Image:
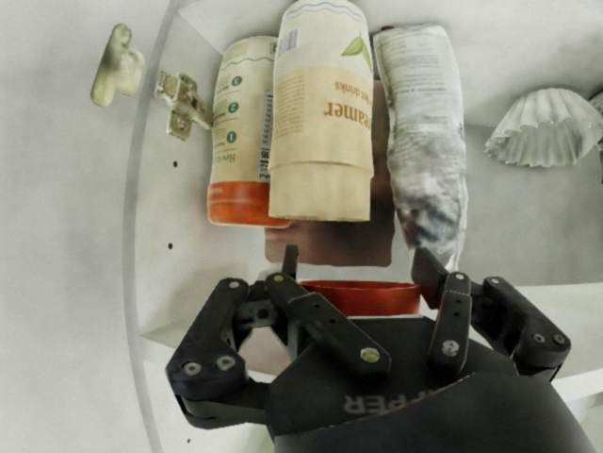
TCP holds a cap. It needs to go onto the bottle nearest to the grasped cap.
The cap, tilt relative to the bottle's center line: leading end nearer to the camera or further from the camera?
Further
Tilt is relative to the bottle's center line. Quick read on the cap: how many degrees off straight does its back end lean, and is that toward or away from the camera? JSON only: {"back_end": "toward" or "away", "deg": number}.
{"back_end": "toward", "deg": 7}
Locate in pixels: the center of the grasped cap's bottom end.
[358, 283]
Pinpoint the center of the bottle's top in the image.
[319, 218]
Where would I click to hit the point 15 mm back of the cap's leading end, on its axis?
[357, 308]
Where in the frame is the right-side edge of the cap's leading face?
[419, 284]
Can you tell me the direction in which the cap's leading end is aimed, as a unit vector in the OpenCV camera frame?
[0.04, -0.99, 0.14]
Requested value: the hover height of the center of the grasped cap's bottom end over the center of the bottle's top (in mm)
38.6 mm
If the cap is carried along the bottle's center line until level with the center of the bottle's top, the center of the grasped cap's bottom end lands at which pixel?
[361, 218]
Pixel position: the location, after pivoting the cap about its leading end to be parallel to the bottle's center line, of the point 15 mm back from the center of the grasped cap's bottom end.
[356, 307]
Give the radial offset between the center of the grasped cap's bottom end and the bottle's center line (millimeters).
36.0 mm
